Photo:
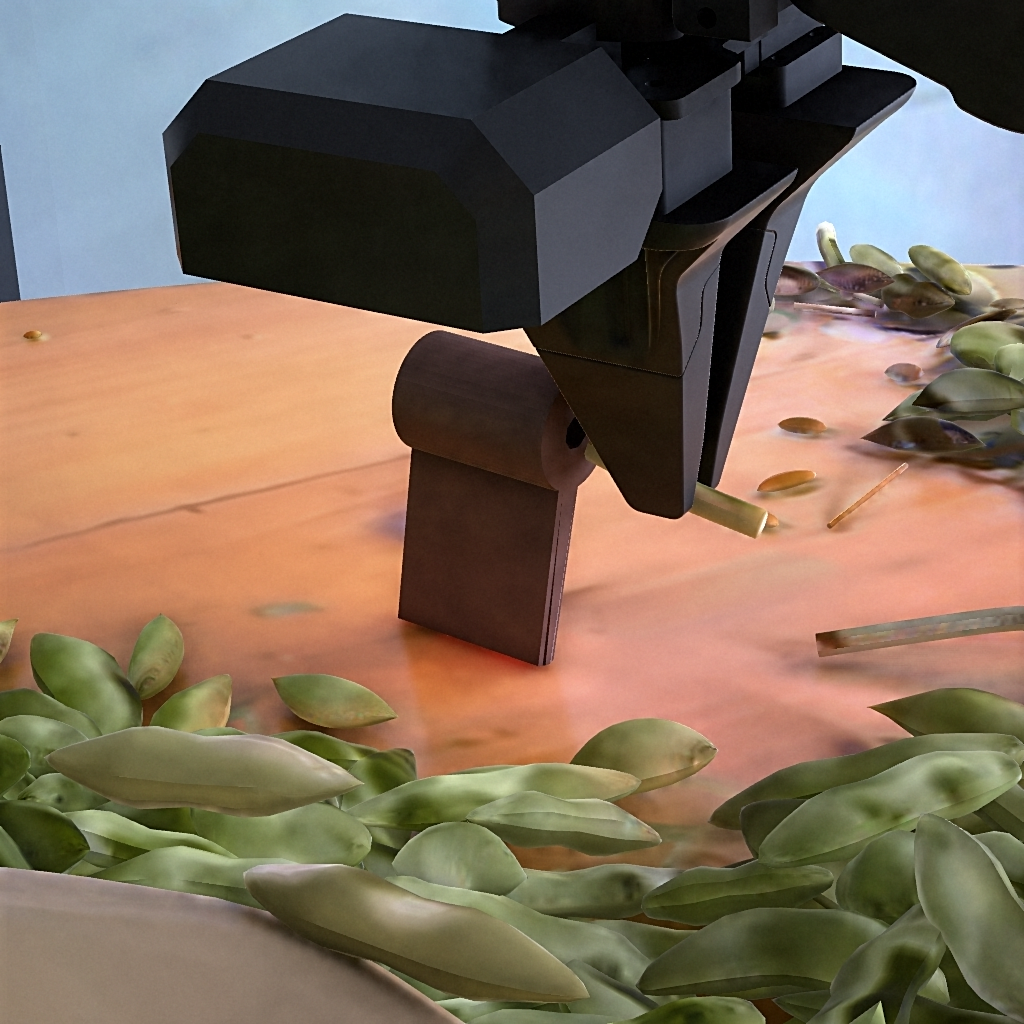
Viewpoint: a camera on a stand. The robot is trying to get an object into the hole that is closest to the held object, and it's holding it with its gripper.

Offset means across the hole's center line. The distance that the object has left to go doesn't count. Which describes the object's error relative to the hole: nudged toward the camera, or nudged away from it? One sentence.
It's nudged away from the camera.

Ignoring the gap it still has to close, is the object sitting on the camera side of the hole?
No

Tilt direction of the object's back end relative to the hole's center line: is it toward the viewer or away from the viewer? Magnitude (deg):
9.4° away

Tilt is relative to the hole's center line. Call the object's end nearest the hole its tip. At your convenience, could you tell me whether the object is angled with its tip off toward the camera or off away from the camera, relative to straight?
Toward

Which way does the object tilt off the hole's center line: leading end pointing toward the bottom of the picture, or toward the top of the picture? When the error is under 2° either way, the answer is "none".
up

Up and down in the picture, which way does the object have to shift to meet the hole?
Up

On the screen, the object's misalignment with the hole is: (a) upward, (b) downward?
(b) downward

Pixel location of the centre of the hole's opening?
(576, 431)

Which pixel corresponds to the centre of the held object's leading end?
(592, 446)

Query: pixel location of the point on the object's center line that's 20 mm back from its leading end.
(689, 491)

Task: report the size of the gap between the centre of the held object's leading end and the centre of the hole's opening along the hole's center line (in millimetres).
1.7

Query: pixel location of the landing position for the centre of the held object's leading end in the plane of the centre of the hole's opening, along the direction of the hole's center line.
(584, 443)

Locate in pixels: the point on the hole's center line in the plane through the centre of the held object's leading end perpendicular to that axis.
(584, 433)

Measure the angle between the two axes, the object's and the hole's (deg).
12.6
